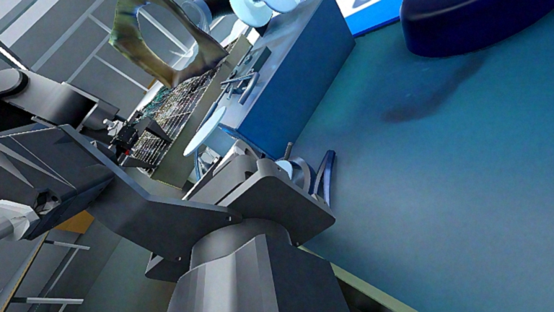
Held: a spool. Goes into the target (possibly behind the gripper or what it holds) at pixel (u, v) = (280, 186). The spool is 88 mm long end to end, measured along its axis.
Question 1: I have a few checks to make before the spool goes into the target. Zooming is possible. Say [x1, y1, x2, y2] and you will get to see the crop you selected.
[150, 80, 330, 260]
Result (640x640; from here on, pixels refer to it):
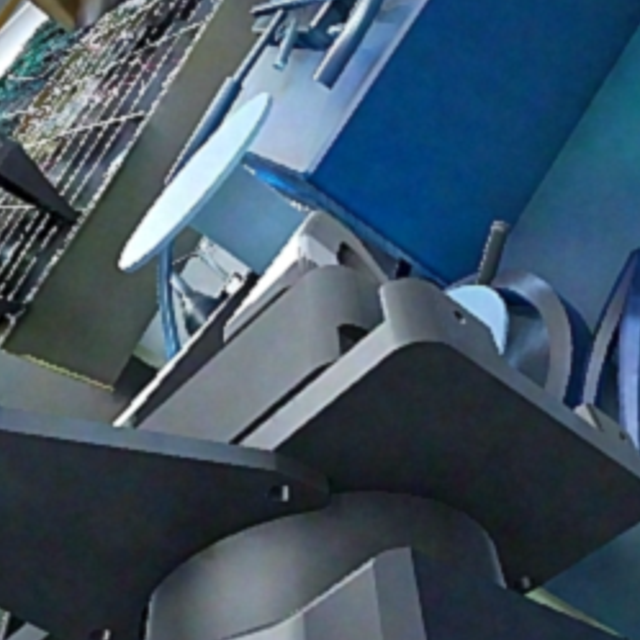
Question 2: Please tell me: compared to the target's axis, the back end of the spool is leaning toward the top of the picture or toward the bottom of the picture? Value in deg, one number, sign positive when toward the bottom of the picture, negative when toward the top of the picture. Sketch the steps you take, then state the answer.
Leading end at (436, 362)
50 mm back along its center line: (312, 266)
If it were straight, that would be at (313, 286)
The difference has a component of 16.8 px toward the top of the picture
At about 3.77 px/mm, that's 16.8 / 3.77 = 4.5 mm
Its back end leans asin(4.5 / 50) = 5° that way, so its leading end points toward the bottom of the picture
Answer: -5
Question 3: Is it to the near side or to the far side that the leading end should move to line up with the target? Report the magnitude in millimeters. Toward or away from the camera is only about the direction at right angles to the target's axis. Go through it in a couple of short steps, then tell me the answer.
Leading end at (436, 362), target at (463, 379)
Gap along the axis ≈ 7.6 mm
Pushed straight in, it lands at (452, 372)
Its miss has a component of 12.8 px to the far side
Scale that way ≈ 2.2 px/mm
Offset = 12.8 / 2.2 = 5.8 mm
Answer: near side, 5.8 mm
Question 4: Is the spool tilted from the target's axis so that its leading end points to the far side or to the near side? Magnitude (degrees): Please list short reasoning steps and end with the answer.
If it were straight, the spool would be seen about 49° from end-on
It's seen about 59° from end-on
Its back end leans 59 - 49 = 10° to the far side, so its leading end points to the near side
Answer: near side, 10°
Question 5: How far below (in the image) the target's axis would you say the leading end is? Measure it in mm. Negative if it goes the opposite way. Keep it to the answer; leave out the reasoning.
-0.3
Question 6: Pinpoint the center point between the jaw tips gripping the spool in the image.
(305, 249)
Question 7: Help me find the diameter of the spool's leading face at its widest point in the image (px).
184 px
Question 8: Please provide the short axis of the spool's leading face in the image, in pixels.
96 px
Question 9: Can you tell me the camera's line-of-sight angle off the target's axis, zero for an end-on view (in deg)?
47°
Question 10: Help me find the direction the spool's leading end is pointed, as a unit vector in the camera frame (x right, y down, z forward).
[0.67, 0.58, 0.46]
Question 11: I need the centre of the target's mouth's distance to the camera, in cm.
21.7 cm
